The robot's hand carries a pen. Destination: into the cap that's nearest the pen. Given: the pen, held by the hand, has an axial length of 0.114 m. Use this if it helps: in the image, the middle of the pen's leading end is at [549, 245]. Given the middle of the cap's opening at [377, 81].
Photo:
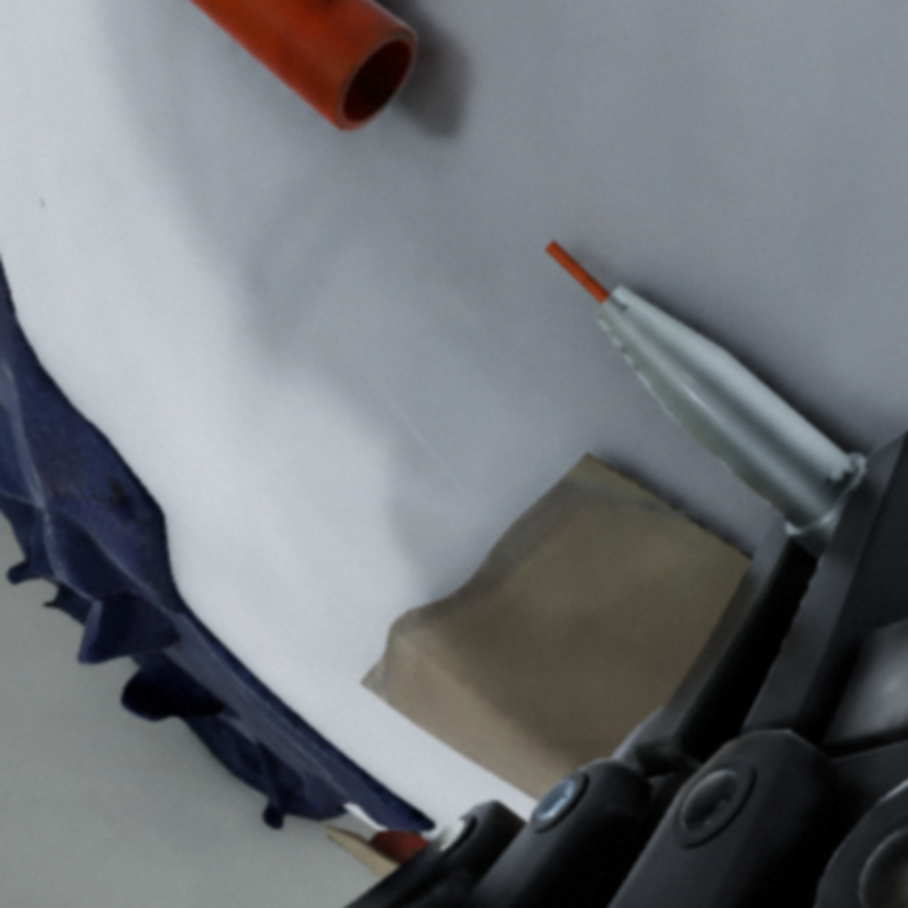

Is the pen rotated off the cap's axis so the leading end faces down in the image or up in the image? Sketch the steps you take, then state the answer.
Leading end at [549, 245]
30 mm back along its center line: [767, 445]
If it were straight, that would be at [790, 416]
The difference has a component of 36.2 px down in the image
At about 9.81 px/mm, that's 36.2 / 9.81 = 3.7 mm
Its back end leans asin(3.7 / 30) = 7° that way, so its leading end points up in the image
Answer: Up

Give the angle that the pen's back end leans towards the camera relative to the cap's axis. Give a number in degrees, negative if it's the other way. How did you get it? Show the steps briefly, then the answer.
If it were straight, the pen would be seen about 81° from end-on
It's seen about 81° from end-on
Its back end leans 81 - 81 = 0°
Answer: 0

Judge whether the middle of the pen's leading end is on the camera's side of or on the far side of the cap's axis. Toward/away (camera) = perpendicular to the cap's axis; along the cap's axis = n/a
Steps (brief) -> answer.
Leading end at [549, 245], cap at [377, 81]
Gap along the axis ≈ 22.7 mm
Pushed straight in, it lands at [385, 118]
Its miss has a component of 28.8 px away from the camera
Scale that way ≈ 4.06 px/mm
Offset = 28.8 / 4.06 = 7.1 mm
Answer: Far side

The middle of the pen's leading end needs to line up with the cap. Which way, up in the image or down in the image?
Up

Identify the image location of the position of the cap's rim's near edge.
[360, 66]

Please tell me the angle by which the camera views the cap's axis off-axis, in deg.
63
